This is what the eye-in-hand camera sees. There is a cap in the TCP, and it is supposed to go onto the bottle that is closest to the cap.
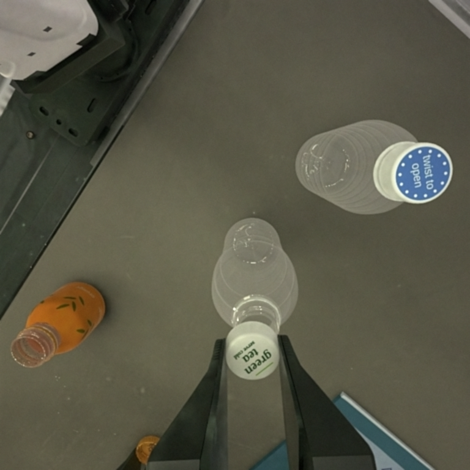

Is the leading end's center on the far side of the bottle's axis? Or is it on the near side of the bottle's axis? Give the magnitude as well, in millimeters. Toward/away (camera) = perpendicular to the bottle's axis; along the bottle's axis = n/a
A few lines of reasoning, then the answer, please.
Leading end at (252, 344), bottle at (257, 331)
Gap along the axis ≈ 5.3 mm
Pushed straight on, it lands at (251, 339)
Its miss has a component of 7.6 px to the far side
Scale that way ≈ 1.52 px/mm
Offset = 7.6 / 1.52 = 5.0 mm
So: far side, 5.0 mm
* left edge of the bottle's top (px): (235, 332)
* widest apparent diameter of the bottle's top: 42 px
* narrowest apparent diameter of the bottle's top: 37 px
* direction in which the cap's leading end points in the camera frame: [0.01, -0.28, 0.96]
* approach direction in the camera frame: [0.04, -0.23, 0.97]
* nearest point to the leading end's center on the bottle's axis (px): (257, 336)
